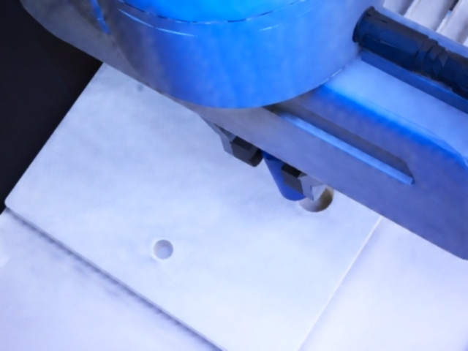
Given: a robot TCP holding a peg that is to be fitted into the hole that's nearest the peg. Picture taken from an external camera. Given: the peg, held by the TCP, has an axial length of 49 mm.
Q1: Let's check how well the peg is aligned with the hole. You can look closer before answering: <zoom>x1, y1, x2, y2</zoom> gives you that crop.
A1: <zoom>240, 150, 360, 270</zoom>
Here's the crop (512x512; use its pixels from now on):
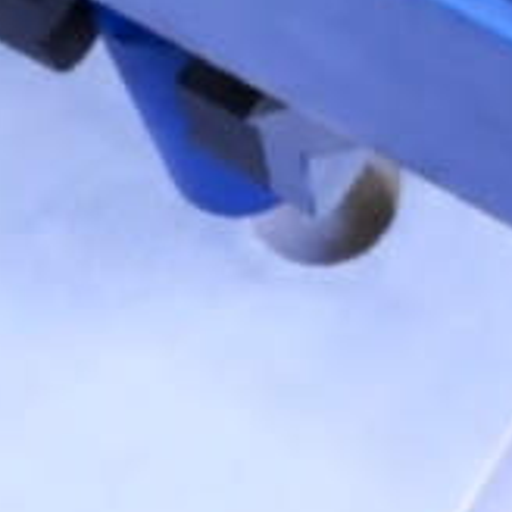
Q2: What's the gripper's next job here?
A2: Tilt the peg's upper end 9 deg right and 5 deg down in the image, pivoting on its leading end. Shift the peg 8.4 mm right and 1.3 mm up in the image. Then slide it straight in.
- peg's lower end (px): (239, 146)
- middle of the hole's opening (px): (318, 186)
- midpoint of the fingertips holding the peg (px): (177, 61)
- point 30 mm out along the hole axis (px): (323, 111)
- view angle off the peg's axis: 22 deg
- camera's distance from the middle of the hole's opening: 50.4 cm
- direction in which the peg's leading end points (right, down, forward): [0.20, 0.34, 0.92]
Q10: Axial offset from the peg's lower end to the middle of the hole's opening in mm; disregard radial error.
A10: Can't tell exactly from nearly end-on: roughly 0 to 44 mm. A look from the side would help.
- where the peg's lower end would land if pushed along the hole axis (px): (239, 199)
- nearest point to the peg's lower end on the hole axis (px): (321, 133)
